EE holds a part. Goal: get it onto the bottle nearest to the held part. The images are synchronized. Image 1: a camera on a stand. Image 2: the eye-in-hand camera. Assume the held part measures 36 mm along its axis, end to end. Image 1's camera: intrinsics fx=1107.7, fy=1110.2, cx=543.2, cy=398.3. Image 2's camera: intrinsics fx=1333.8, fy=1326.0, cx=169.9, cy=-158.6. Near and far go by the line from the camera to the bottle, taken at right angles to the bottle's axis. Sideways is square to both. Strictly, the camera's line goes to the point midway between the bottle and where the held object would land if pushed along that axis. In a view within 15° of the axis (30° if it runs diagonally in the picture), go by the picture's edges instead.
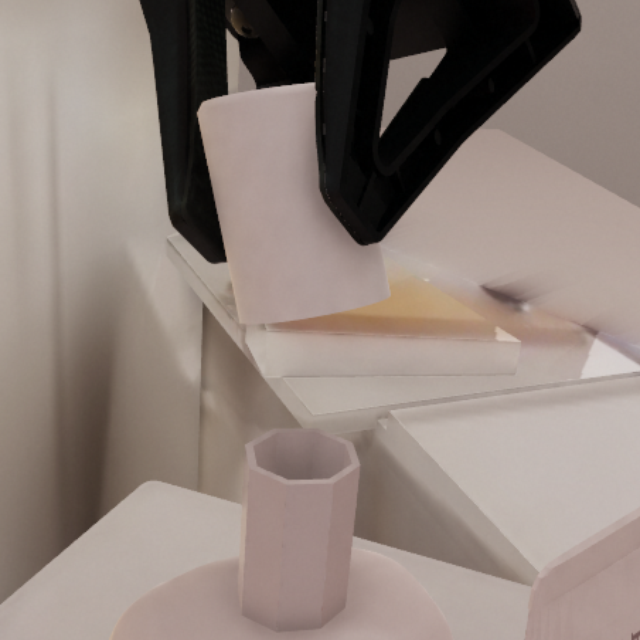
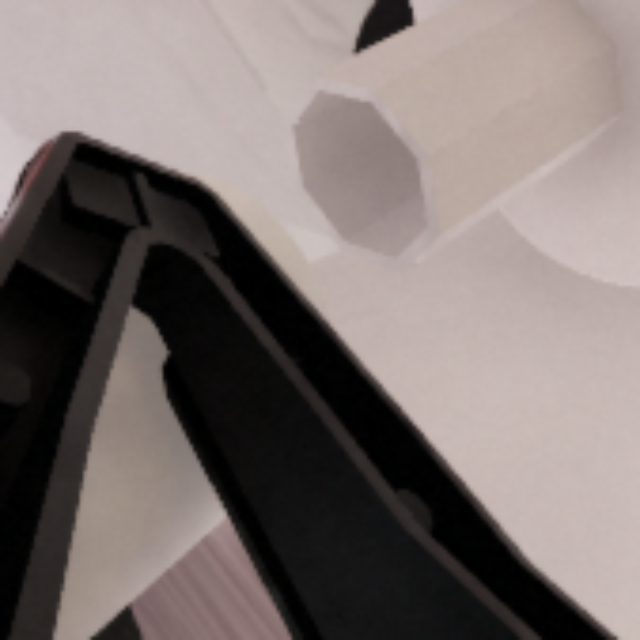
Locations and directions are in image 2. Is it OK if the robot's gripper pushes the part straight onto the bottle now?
Not yet. Tilt the part's back end 23 deg away from the viewer, pivoting on its leading end. Shift the part 4 mm toward the top of the picture and 3 mm away from the viewer. Then slide it straight on.
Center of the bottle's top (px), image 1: (302, 455)
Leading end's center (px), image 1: (316, 308)
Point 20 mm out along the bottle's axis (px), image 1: (310, 354)
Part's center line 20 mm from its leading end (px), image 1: (292, 191)
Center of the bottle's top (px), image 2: (357, 174)
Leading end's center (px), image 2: (192, 324)
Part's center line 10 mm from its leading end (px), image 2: (126, 366)
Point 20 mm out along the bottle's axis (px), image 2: (209, 262)
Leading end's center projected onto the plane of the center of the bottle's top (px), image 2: (396, 195)
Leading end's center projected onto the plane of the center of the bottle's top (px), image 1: (305, 441)

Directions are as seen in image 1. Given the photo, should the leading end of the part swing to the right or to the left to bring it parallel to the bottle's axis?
Left

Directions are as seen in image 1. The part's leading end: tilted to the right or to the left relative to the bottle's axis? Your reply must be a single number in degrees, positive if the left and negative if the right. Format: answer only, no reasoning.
-16

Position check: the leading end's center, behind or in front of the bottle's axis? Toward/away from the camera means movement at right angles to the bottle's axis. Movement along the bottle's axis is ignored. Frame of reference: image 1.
Behind

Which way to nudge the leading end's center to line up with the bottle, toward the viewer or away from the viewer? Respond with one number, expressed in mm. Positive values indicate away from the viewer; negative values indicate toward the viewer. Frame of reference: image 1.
-5
